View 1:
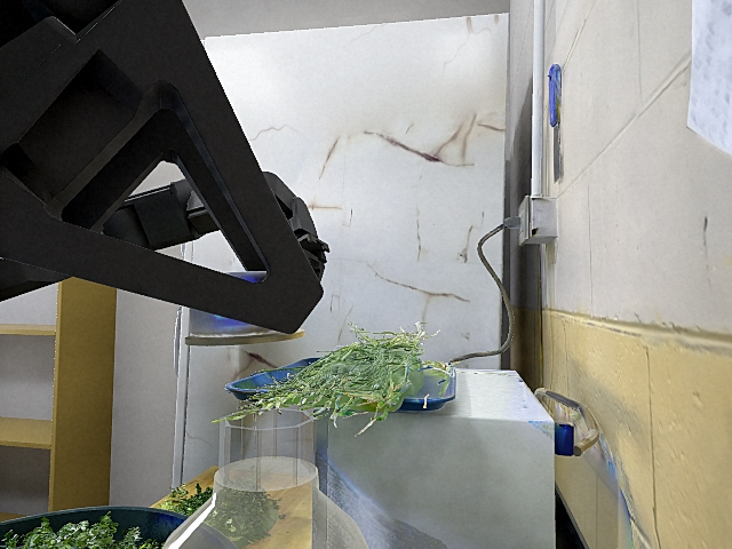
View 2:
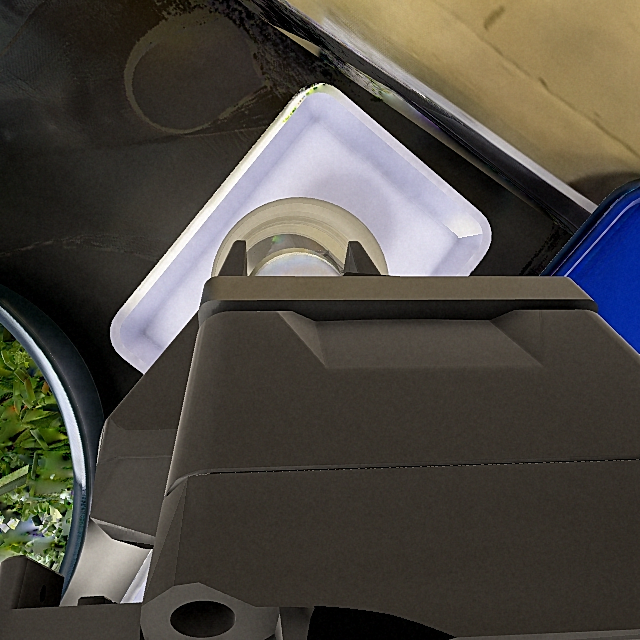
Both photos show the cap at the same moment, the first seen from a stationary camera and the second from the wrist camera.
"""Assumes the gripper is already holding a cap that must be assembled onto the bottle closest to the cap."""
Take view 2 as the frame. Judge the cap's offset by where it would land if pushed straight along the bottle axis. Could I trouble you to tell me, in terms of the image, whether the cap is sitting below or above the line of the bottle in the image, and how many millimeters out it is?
Below, 5.1 mm

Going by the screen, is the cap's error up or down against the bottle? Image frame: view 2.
The error is down on the screen.

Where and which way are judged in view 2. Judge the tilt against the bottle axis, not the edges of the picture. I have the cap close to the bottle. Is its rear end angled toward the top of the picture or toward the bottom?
Bottom

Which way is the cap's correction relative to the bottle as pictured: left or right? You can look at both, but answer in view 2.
Right

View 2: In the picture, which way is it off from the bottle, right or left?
left

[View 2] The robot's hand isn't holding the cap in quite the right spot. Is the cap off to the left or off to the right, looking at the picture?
It's off to the left.
